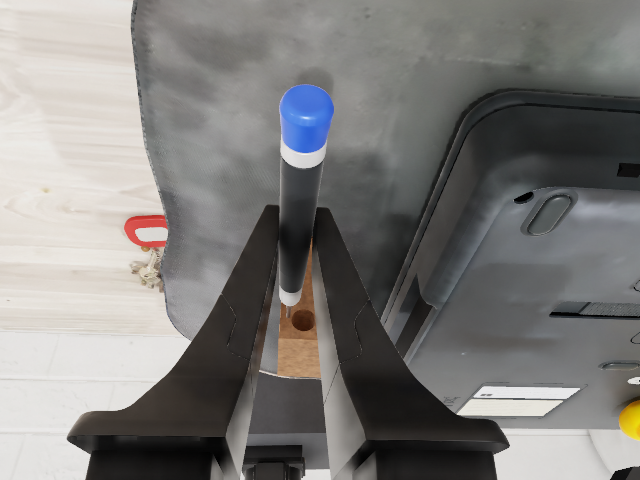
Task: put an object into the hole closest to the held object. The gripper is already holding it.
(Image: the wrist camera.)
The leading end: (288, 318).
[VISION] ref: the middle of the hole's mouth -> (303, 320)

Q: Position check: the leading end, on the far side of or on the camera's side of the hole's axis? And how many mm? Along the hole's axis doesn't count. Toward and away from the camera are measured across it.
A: 0.4 mm to the camera's side
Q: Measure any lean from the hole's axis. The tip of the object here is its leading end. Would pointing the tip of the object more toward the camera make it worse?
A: No
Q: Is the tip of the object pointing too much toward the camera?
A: No
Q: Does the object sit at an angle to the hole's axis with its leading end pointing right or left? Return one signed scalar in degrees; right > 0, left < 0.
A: -1
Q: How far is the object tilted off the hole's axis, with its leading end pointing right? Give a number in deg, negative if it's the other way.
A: -1
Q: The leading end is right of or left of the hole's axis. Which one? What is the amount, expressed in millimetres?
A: 6.2 mm left
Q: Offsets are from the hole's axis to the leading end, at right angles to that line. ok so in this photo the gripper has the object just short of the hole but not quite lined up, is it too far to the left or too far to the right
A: too far to the left
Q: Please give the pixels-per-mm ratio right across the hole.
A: 2.5
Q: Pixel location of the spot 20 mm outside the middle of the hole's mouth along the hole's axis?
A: (306, 294)
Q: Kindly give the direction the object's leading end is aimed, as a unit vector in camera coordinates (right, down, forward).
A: [-0.09, 0.54, 0.83]
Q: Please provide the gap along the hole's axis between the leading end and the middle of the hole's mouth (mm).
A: 1.1
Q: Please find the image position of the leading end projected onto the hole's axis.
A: (303, 318)
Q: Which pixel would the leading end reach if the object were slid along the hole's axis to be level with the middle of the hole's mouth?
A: (288, 319)
